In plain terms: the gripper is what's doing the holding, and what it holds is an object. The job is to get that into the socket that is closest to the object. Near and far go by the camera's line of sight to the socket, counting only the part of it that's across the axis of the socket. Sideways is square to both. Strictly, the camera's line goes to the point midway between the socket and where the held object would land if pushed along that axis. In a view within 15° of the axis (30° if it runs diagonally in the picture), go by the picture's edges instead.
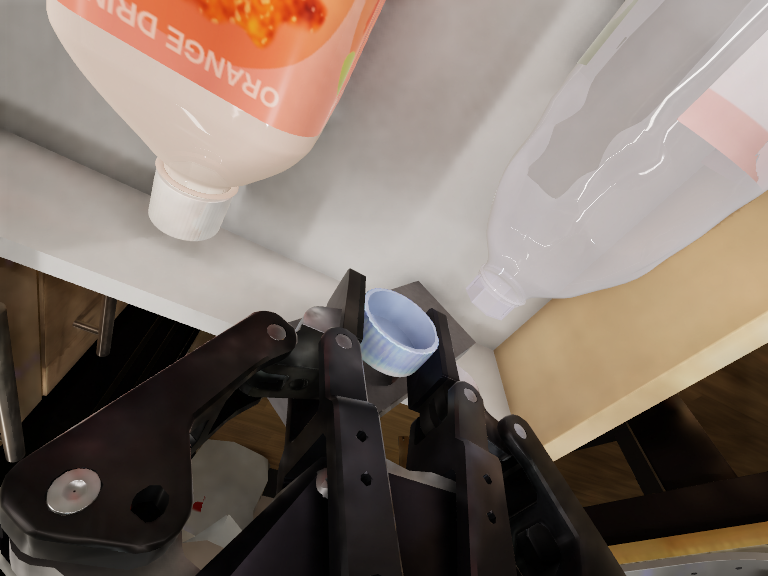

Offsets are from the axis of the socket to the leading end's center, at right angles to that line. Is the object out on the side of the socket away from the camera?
No
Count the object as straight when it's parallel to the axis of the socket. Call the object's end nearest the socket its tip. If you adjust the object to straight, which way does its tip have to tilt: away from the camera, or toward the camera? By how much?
Away from the camera, 5.5 degrees
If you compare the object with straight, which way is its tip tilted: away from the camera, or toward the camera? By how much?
Toward the camera, 5.5 degrees
